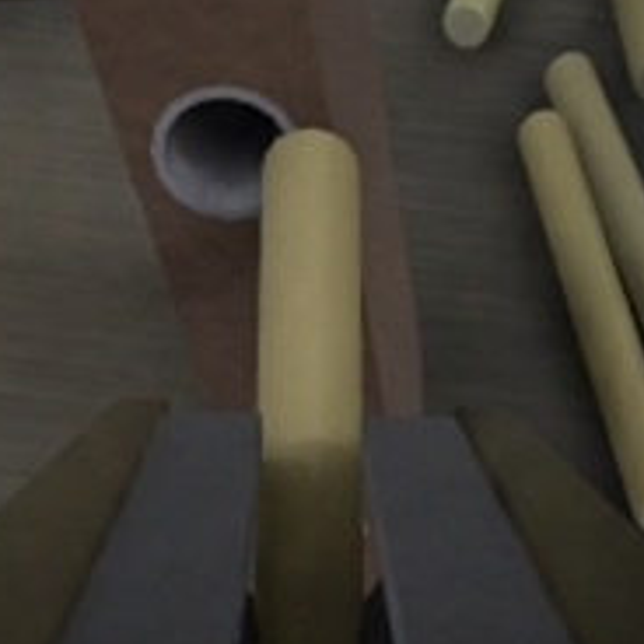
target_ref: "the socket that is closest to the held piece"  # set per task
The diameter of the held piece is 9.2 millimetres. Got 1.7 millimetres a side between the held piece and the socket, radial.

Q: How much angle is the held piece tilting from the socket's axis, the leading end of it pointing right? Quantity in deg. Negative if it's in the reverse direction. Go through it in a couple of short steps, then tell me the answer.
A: Leading end at [311, 166]
50 mm back along its center line: [309, 598]
If it were straight, that would be at [305, 573]
The difference has a component of 5.9 px right
At about 11.99 px/mm, that's 5.9 / 11.99 = 0.5 mm
Its tail end leans asin(0.5 / 50) = 1° that way, so its leading end points left
So: -1
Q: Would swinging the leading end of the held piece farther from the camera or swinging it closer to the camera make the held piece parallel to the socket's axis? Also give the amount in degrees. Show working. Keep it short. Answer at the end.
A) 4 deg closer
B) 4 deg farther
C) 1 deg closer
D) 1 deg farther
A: If it were straight, the held piece would be seen about 38° from end-on
It's seen about 42° from end-on
Its tail end leans 42 - 38 = 4° farther from the camera, so its leading end points closer to the camera
So: B
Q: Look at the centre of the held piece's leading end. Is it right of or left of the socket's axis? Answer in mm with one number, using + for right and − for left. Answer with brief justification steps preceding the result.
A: Leading end at [311, 166], socket at [227, 155]
Gap along the axis ≈ 2.0 mm
Pushed straight in, it lands at [311, 152]
Its miss has a component of 83.5 px right
Scale that way ≈ 10.12 px/mm
Offset = 83.5 / 10.12 = 8.3 mm
So: 8.3
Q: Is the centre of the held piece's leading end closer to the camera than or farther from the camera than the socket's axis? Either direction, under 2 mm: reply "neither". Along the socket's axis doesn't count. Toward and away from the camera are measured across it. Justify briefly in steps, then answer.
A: Leading end at [311, 166], socket at [227, 155]
Gap along the axis ≈ 2.0 mm
Pushed straight in, it lands at [311, 152]
Its miss has a component of 9.2 px closer to the camera
Scale that way ≈ 8.84 px/mm
Offset = 9.2 / 8.84 = 1.0 mm
So: neither
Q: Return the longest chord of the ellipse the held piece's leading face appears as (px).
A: 96
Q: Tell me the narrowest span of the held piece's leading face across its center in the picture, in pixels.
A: 77
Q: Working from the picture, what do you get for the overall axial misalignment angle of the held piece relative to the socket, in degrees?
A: 4
